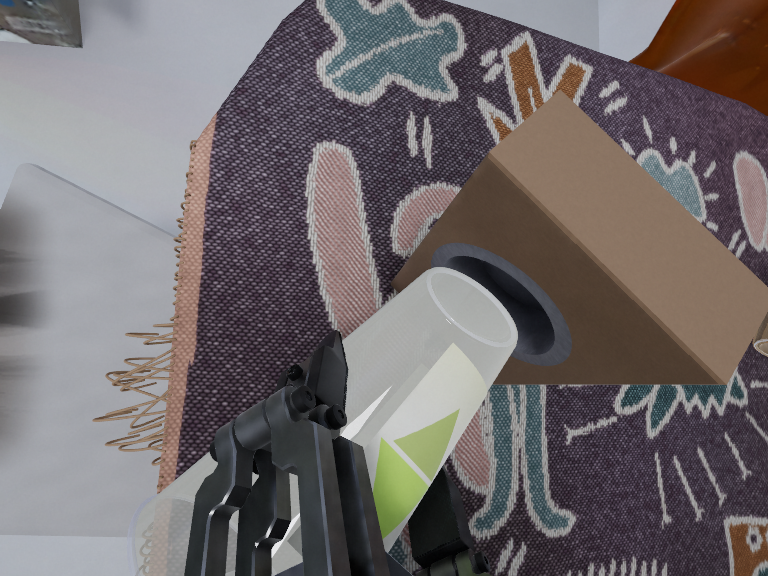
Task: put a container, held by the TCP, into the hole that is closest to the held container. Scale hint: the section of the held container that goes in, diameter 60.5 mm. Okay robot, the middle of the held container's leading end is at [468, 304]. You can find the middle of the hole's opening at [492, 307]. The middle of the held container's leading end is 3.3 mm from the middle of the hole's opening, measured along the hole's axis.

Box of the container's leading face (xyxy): [426, 265, 518, 342]
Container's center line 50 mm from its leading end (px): [403, 382]
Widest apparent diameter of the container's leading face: 110 px
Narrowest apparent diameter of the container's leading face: 46 px
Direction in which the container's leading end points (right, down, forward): [0.66, -0.69, 0.31]
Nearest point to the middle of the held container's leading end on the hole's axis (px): [488, 311]
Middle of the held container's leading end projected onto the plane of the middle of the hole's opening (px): [472, 300]

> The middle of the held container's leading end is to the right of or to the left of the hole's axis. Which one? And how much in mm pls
Left, 9 mm

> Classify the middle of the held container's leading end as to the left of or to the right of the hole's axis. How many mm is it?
Left, 9 mm

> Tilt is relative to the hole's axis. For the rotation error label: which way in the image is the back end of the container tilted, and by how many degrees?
Right, 3°

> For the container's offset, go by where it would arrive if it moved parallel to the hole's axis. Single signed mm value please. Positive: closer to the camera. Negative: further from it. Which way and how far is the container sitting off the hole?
-8

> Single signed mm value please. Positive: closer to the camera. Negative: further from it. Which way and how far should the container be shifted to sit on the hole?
8
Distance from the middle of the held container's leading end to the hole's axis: 12 mm
